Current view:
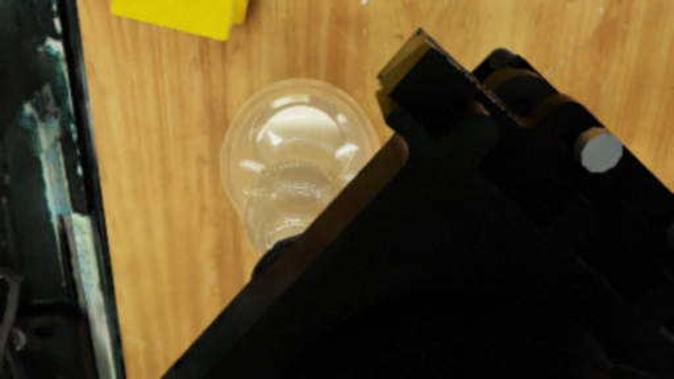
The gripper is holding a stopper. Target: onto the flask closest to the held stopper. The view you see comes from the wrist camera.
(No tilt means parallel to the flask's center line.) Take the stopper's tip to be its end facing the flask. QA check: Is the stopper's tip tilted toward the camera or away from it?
The tip is tilted 6.5° toward the camera.
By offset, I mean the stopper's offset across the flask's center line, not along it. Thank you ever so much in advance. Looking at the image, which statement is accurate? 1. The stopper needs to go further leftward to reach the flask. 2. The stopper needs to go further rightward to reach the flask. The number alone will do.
2
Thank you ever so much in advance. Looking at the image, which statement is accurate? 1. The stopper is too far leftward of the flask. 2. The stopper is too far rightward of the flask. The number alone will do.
1
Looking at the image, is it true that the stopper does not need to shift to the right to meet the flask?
No
